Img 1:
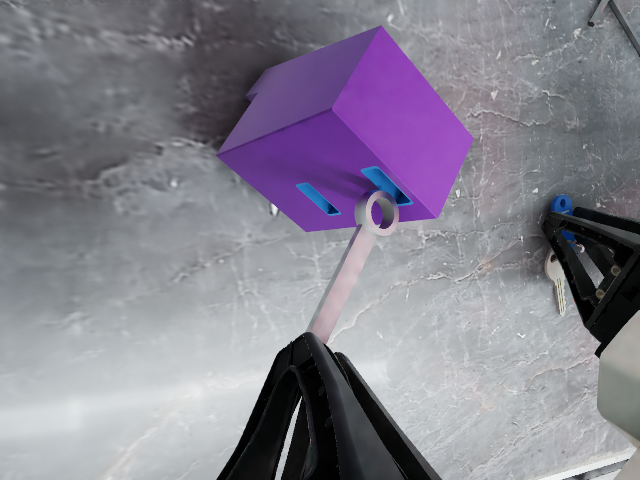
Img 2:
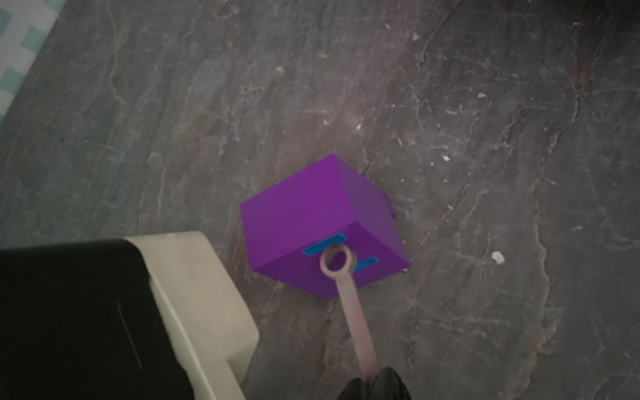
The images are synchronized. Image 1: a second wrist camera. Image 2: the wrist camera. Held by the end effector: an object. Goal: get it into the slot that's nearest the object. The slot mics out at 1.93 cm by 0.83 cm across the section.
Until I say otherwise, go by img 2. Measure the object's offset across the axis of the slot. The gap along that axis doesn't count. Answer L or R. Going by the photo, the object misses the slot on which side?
R

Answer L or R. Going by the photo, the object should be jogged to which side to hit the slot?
L

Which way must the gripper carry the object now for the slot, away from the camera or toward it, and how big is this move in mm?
Toward the camera, 1.6 mm.

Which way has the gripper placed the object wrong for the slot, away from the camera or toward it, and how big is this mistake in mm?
Away from the camera, 1.6 mm.
